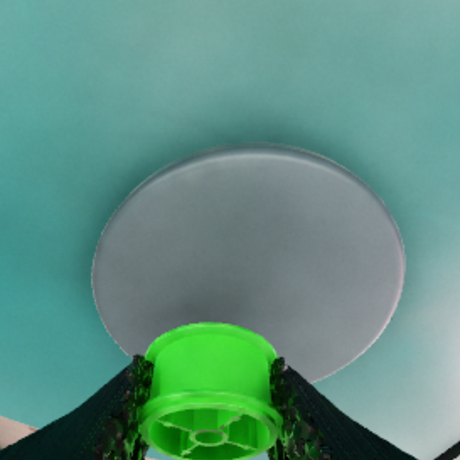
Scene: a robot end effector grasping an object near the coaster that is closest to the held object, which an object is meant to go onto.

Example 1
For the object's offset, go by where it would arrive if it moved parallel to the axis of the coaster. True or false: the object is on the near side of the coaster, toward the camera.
True
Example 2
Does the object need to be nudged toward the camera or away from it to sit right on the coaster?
Away from it
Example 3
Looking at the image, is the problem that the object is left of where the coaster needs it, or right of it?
It's left of it.
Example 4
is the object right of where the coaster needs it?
no
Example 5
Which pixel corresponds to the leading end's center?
(211, 363)
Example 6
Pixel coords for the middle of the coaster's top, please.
(252, 311)
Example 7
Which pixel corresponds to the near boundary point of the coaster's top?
(251, 196)
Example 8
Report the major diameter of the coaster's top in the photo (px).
248
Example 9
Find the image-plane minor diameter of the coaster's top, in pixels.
186
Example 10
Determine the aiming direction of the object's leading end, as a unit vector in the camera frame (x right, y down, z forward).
[0.07, -0.62, 0.78]
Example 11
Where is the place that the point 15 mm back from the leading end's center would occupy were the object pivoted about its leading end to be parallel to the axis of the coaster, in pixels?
(210, 412)
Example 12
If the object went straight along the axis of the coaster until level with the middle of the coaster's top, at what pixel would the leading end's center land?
(213, 300)
